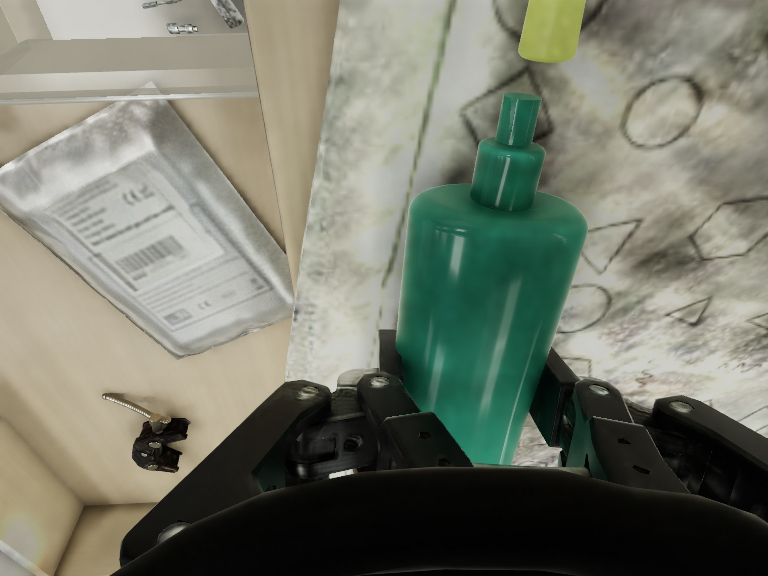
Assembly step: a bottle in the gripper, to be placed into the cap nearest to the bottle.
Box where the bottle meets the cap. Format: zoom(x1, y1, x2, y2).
zoom(450, 0, 640, 190)
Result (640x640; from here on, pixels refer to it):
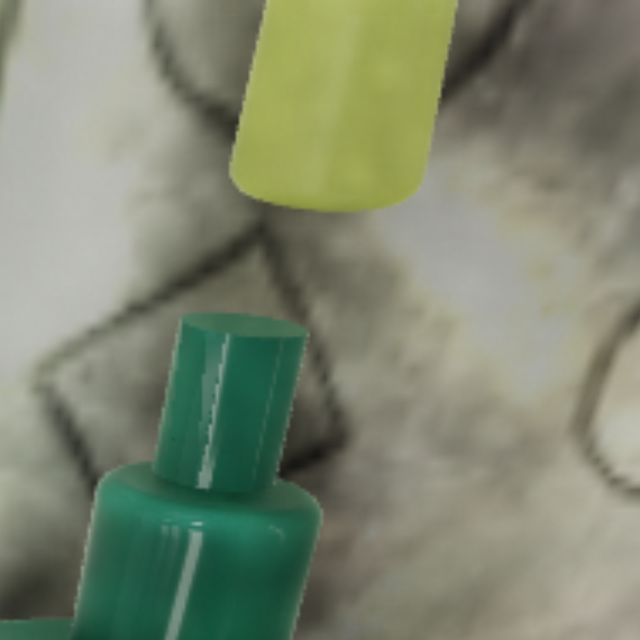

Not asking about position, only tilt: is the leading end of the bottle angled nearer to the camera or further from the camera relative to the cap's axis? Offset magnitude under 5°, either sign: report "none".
Further

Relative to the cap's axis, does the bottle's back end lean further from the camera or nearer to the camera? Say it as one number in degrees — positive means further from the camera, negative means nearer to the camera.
-9

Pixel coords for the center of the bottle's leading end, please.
x=244, y=324

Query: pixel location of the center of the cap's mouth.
x=322, y=188

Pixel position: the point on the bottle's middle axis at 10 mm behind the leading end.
x=213, y=473

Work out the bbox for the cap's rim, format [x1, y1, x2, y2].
[244, 168, 401, 210]

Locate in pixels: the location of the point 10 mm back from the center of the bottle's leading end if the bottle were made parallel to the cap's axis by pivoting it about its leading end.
x=217, y=466

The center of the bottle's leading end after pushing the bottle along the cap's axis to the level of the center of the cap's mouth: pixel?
x=270, y=184

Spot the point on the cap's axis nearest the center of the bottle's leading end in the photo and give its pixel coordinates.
x=292, y=329
